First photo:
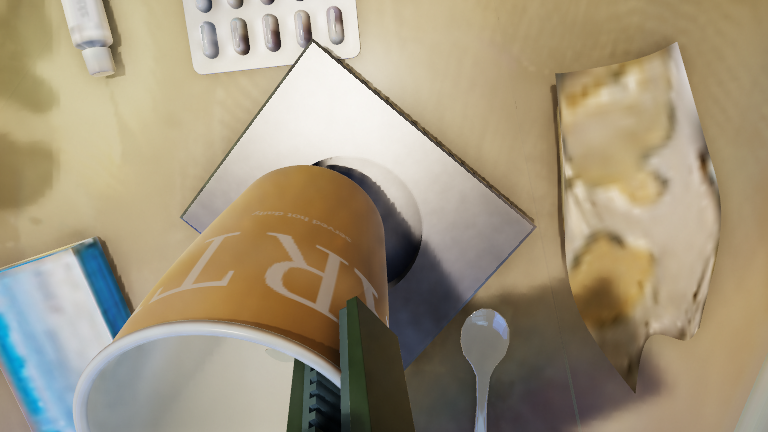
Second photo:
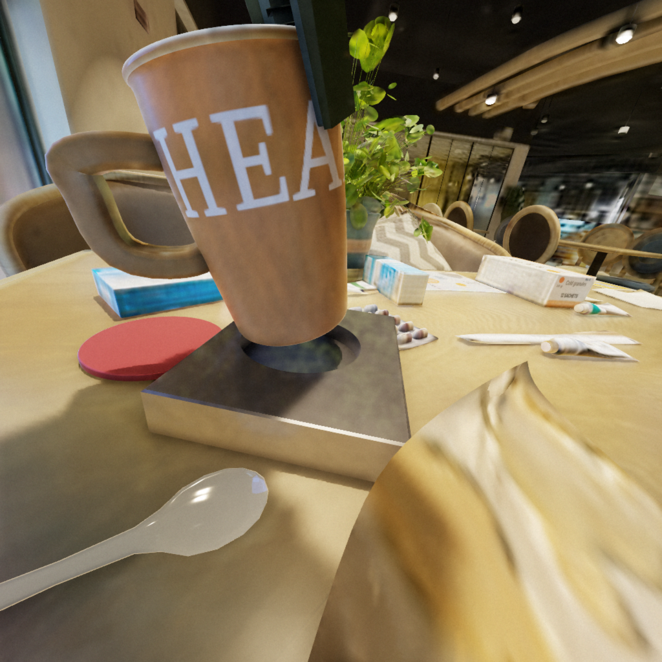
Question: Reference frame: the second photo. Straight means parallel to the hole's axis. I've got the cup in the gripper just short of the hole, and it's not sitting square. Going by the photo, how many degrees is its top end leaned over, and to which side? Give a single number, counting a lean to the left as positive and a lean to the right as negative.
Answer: 14°
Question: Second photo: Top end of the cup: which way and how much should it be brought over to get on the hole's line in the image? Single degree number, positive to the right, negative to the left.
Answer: 14°
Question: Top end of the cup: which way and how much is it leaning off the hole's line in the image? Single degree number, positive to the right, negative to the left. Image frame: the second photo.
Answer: -14°
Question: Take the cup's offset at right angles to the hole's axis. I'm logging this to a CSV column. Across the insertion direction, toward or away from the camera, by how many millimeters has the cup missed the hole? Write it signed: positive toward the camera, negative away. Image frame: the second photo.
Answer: -16
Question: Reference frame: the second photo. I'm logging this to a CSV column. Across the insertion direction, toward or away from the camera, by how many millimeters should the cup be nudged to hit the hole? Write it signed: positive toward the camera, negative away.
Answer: 16
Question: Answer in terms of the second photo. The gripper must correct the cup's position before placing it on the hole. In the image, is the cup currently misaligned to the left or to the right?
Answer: To the left
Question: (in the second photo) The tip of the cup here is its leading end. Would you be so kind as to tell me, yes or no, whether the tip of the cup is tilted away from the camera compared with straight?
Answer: Yes
